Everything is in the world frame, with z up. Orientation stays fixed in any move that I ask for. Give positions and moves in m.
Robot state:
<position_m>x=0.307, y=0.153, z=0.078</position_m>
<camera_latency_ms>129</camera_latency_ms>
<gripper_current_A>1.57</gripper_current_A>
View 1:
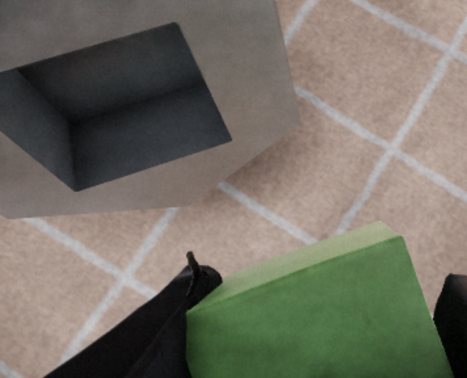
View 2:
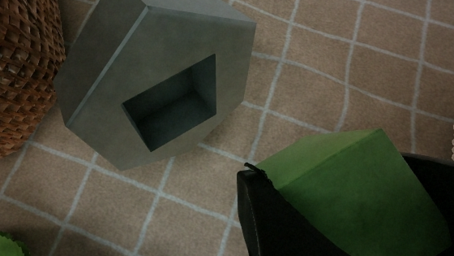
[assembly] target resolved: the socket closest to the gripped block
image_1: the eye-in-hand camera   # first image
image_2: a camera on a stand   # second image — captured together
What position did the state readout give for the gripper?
x=0.307, y=0.153, z=0.078
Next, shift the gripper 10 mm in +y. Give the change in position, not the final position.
x=0.000, y=0.010, z=0.000
